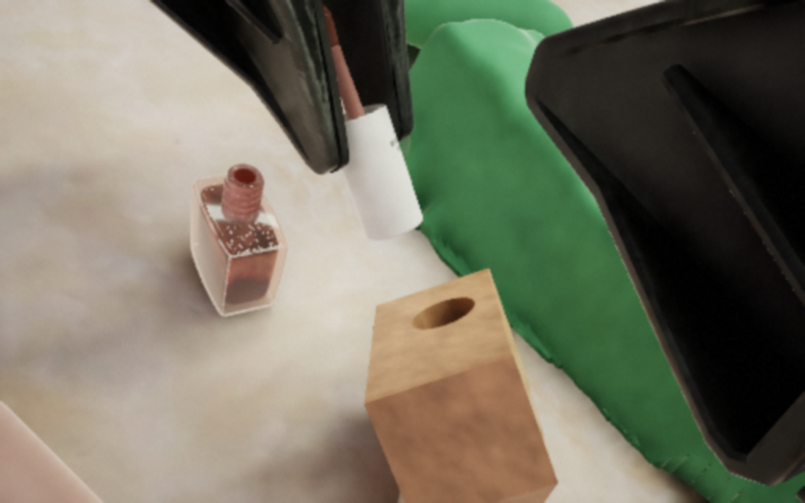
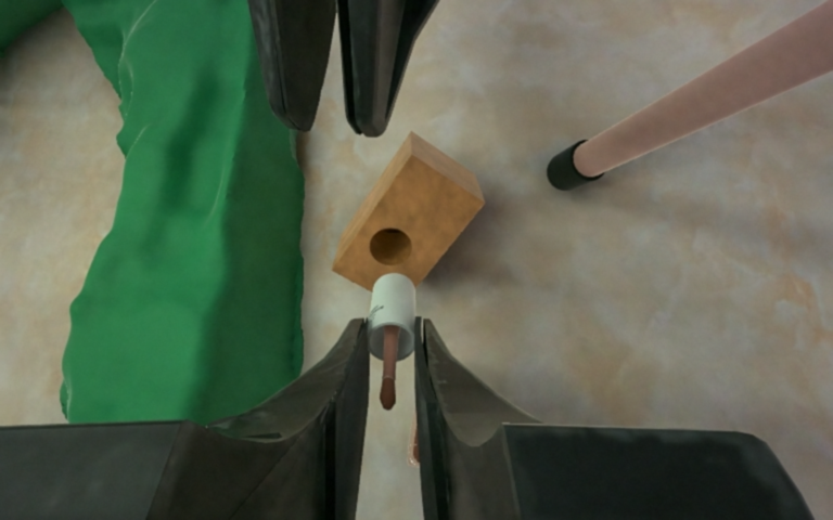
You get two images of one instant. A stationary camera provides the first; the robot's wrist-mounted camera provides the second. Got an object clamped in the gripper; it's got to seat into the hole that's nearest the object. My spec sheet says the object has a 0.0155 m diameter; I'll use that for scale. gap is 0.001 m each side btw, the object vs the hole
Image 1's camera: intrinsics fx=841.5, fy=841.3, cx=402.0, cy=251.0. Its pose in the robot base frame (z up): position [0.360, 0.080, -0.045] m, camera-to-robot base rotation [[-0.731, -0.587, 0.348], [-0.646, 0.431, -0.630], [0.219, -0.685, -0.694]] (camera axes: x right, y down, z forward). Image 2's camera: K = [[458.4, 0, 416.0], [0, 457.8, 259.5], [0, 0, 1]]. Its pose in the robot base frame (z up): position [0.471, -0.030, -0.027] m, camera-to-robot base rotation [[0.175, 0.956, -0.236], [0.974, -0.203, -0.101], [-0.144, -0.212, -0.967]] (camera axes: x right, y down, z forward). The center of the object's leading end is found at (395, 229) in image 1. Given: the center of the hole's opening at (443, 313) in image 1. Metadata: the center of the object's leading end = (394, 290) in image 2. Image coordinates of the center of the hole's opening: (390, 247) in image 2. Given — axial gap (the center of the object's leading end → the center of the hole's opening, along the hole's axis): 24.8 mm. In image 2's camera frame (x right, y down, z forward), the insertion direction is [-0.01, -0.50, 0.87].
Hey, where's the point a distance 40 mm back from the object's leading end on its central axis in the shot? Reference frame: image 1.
(343, 79)

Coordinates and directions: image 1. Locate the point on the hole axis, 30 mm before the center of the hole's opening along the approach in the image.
(403, 207)

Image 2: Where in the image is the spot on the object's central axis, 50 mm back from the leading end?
(388, 385)

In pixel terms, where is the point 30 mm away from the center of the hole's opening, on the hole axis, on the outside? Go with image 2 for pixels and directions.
(387, 287)

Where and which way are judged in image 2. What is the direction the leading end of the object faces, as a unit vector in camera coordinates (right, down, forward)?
[-0.01, -0.45, 0.89]

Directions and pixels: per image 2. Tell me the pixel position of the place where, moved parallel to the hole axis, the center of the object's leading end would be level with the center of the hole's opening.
(395, 257)

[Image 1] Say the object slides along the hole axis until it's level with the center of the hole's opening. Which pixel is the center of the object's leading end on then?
(427, 314)

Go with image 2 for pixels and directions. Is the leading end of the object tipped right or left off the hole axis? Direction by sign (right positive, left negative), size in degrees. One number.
0

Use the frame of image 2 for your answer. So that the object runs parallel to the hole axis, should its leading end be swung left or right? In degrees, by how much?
0°

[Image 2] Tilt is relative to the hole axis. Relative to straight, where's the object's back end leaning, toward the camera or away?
It's leaning toward the camera.

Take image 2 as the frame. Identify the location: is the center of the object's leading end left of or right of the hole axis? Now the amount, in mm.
right, 2 mm

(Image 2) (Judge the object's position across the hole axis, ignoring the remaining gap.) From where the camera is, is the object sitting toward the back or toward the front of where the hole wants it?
back

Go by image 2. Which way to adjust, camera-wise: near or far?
Near.
